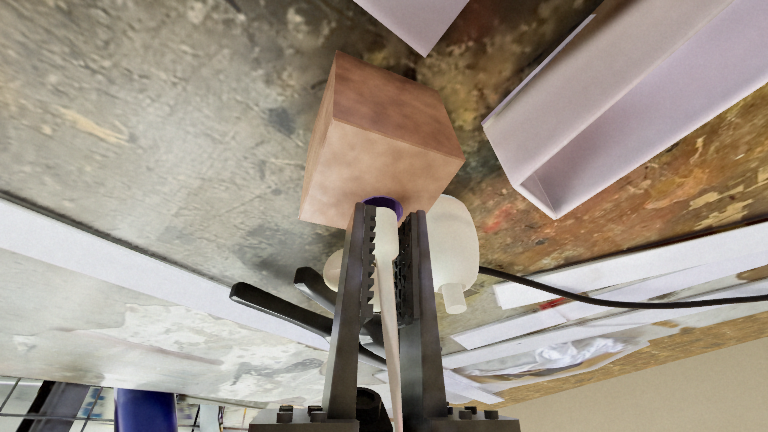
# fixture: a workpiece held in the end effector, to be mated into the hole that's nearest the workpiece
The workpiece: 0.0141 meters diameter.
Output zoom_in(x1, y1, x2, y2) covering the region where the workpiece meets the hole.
zoom_in(300, 170, 480, 350)
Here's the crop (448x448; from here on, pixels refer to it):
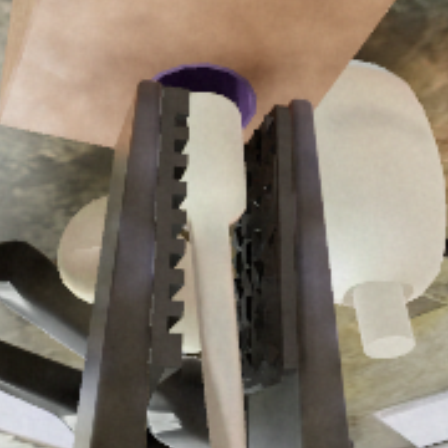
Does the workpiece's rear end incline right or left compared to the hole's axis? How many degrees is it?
0°
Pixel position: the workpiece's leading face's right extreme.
(241, 118)
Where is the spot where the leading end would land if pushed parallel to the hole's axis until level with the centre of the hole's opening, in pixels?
(196, 99)
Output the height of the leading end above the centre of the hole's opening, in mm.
5.2 mm
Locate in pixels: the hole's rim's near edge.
(192, 66)
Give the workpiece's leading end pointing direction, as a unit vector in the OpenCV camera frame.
[-0.08, -0.72, 0.68]
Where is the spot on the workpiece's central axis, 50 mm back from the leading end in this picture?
(224, 419)
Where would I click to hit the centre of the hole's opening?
(196, 107)
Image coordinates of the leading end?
(198, 122)
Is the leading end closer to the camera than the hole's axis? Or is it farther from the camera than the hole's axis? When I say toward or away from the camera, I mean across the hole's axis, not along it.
closer
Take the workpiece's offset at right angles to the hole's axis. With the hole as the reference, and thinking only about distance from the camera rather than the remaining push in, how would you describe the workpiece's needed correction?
Further from the camera
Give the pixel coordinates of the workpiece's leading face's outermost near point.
(195, 91)
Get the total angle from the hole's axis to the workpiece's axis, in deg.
1°
